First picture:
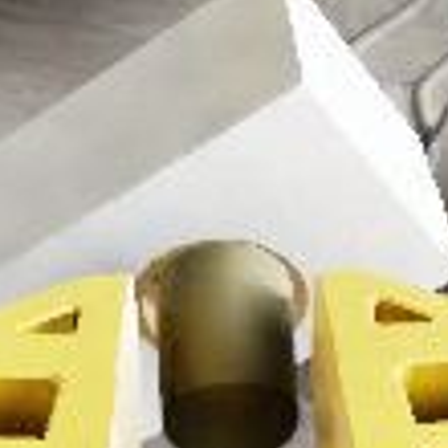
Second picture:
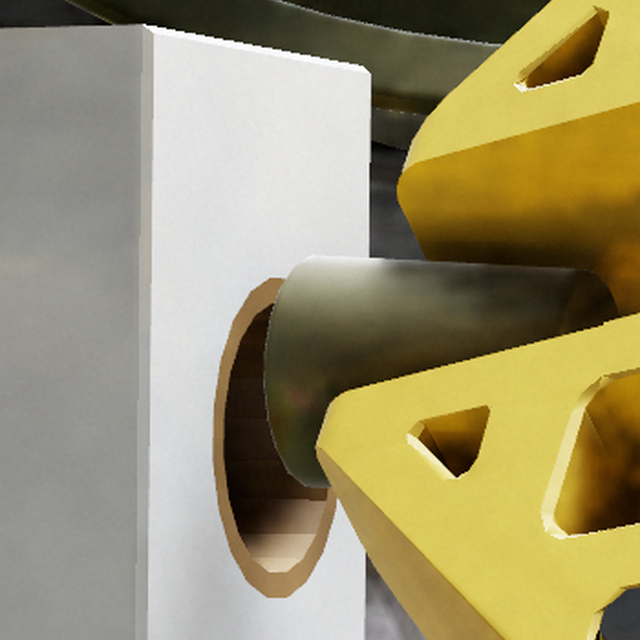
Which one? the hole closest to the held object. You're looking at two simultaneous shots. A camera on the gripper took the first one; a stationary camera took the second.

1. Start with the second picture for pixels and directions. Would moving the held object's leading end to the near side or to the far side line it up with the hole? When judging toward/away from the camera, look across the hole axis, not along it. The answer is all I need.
Far side
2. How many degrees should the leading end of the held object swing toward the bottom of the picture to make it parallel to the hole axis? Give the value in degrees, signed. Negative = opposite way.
+1
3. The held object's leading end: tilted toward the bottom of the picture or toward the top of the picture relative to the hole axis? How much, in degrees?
Up, 1°
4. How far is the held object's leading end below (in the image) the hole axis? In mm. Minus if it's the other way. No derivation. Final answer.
-4
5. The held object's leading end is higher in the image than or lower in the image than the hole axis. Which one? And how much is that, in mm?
Higher, 4 mm
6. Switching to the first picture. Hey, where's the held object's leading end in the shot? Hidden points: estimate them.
[222, 289]
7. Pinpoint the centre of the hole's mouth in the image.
[219, 305]
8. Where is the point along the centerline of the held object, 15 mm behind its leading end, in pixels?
[229, 401]
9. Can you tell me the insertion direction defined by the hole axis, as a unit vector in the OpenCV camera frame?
[-0.07, -0.43, 0.90]
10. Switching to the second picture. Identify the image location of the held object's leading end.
[309, 371]
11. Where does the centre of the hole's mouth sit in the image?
[279, 438]
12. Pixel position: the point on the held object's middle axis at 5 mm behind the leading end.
[386, 372]
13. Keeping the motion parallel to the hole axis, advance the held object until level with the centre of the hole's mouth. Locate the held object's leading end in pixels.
[245, 371]
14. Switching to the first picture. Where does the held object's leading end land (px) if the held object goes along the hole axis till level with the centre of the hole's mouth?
[220, 262]
